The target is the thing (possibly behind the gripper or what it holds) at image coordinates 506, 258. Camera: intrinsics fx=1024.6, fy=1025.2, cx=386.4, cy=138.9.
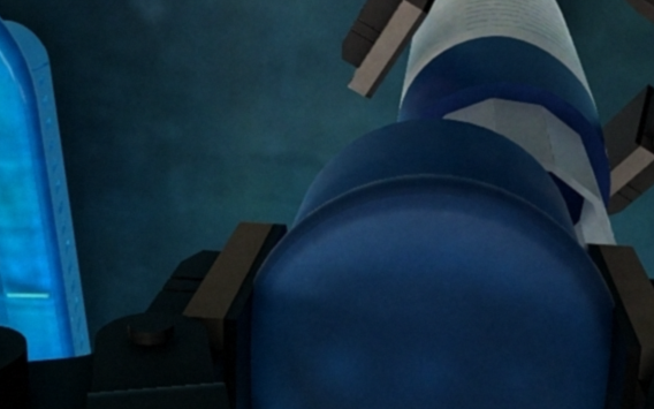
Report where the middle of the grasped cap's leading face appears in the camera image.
(433, 252)
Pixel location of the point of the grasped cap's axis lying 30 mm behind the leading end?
(429, 343)
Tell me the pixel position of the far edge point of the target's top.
(506, 354)
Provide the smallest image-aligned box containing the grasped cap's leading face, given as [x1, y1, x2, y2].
[294, 118, 574, 376]
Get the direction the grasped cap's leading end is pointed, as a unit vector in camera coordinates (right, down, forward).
[0.06, -0.30, 0.95]
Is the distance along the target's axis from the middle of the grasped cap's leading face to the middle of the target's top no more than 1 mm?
no
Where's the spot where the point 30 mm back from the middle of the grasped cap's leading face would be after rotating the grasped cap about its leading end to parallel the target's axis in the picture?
(425, 350)
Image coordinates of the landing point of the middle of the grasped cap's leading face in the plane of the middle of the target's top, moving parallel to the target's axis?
(436, 207)
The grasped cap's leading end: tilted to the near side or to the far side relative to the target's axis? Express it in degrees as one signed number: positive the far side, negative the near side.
2
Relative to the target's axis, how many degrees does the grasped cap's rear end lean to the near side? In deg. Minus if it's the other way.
2
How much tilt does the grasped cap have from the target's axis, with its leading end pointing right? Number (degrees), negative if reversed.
-1
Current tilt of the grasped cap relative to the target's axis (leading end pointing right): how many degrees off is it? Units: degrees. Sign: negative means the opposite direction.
-1
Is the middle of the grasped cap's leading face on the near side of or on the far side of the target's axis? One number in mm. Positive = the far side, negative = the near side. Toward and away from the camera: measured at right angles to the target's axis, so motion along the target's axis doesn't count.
-10
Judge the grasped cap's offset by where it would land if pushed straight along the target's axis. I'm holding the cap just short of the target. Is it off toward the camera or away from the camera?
It's off toward the camera.
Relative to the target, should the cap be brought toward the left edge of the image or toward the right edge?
It should be brought toward the right edge.
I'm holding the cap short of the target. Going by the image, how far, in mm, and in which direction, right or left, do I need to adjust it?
12 mm, right
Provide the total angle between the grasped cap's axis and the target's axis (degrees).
2°
